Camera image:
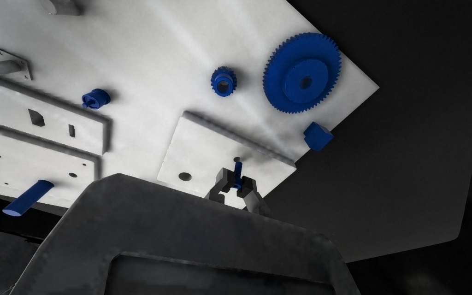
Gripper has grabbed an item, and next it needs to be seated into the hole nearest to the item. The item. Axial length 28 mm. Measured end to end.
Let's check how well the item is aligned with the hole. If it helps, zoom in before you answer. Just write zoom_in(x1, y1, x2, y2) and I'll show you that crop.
zoom_in(190, 110, 290, 210)
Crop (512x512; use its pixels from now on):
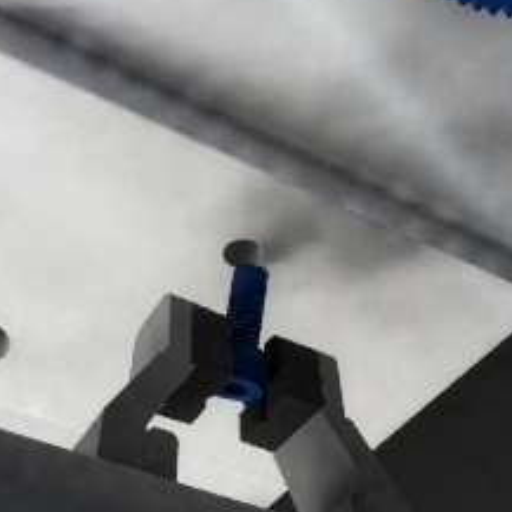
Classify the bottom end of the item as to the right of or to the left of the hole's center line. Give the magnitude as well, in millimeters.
1.7 mm right
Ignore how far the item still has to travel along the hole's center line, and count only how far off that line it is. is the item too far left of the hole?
no
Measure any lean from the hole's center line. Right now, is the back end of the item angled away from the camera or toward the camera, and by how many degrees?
Away from the camera, 14 degrees
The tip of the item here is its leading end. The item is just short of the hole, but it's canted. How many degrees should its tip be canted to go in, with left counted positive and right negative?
+10°
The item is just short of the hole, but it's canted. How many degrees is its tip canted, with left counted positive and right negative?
-10°
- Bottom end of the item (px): [251, 271]
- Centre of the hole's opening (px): [242, 254]
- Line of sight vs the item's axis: 60 deg
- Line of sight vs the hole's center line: 44 deg
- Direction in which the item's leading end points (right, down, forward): [0.14, -0.80, 0.59]
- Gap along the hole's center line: 4.6 mm
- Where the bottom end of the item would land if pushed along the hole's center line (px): [250, 257]
